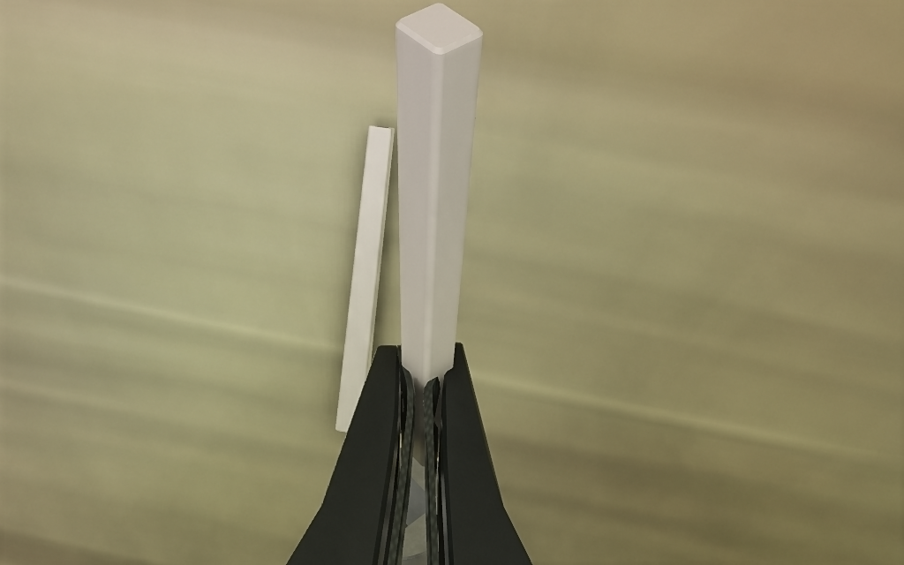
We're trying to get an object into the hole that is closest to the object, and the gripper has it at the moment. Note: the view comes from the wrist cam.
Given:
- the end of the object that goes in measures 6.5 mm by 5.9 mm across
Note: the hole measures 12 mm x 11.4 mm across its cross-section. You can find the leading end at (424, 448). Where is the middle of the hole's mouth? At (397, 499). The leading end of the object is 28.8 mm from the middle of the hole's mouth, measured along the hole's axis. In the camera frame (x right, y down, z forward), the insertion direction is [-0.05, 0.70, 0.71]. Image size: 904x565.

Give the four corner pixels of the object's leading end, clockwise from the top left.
(401, 445), (424, 427), (447, 451), (423, 469)
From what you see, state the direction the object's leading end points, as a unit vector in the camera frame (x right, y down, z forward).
[-0.04, 0.66, 0.75]
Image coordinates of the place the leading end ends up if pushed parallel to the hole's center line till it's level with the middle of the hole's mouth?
(420, 527)
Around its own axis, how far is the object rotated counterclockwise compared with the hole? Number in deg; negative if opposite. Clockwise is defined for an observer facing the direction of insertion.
0
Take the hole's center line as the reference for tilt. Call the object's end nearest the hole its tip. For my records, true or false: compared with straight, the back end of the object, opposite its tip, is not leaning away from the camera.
True
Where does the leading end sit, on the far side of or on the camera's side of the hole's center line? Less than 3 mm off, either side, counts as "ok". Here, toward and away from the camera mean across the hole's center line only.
camera's side
